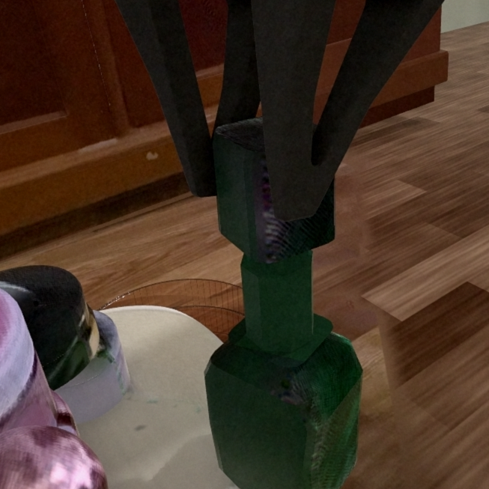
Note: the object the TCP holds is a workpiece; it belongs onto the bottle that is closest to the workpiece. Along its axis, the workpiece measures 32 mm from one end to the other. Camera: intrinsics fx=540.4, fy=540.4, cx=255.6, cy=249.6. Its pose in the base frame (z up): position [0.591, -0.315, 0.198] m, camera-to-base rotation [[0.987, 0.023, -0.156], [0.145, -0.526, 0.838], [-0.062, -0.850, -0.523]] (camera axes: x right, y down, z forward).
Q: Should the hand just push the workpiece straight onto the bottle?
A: Yes. It's lined up and straight, so slide it straight on.
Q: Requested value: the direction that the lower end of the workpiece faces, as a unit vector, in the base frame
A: [0.00, -0.02, -1.00]
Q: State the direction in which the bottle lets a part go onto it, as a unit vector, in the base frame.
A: [0.00, 0.00, -1.00]
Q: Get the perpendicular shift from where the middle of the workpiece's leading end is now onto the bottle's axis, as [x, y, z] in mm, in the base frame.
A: [-0.1, -0.1, 0.0]
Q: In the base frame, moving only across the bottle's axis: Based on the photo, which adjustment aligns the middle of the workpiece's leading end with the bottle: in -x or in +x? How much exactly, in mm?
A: 0.1 mm -x
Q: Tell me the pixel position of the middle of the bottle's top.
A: (277, 257)
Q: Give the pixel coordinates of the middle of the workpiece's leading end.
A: (276, 232)
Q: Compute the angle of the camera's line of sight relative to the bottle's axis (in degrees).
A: 58
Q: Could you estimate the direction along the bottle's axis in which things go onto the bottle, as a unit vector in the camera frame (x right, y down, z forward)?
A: [0.06, 0.85, 0.52]
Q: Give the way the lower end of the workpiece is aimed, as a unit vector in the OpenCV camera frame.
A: [0.06, 0.86, 0.51]
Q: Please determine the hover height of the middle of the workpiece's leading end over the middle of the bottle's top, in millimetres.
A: 9.4
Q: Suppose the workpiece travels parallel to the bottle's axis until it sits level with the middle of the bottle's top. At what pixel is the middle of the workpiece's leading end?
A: (277, 257)
